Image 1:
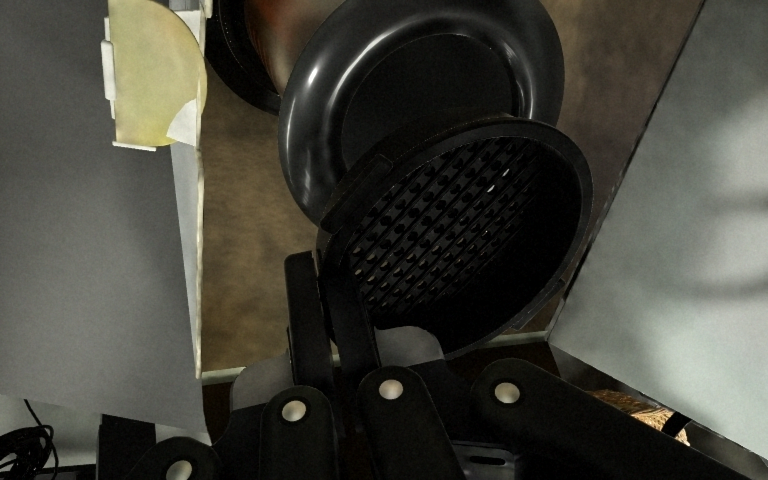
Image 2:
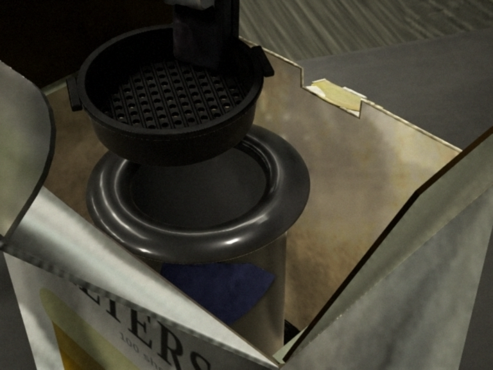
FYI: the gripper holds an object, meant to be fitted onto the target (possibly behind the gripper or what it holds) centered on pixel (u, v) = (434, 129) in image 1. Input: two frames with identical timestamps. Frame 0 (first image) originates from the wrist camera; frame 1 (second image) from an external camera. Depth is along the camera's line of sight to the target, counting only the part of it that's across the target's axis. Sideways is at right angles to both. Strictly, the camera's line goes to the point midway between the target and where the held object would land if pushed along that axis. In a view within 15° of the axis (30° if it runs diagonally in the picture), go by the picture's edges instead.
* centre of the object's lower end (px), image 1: (433, 223)
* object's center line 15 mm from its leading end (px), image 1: (459, 258)
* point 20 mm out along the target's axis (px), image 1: (468, 164)
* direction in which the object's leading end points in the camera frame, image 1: [-0.35, -0.57, 0.74]
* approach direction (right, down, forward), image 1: [-0.34, -0.56, 0.75]
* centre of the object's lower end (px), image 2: (173, 112)
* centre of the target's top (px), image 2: (201, 175)
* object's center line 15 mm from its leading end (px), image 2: (169, 77)
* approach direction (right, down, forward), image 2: [0.02, 0.76, 0.65]
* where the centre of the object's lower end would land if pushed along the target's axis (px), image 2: (176, 150)
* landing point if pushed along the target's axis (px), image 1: (407, 187)

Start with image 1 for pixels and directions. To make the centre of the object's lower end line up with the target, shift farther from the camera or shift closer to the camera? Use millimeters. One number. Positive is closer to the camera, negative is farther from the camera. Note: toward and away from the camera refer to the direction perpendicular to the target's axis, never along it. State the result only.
9.0

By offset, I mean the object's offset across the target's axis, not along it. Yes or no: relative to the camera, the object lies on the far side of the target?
Yes

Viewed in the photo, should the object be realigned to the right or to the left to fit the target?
Right

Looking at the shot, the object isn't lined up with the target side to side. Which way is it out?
Left

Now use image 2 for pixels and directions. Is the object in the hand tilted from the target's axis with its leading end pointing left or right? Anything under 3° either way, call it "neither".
neither
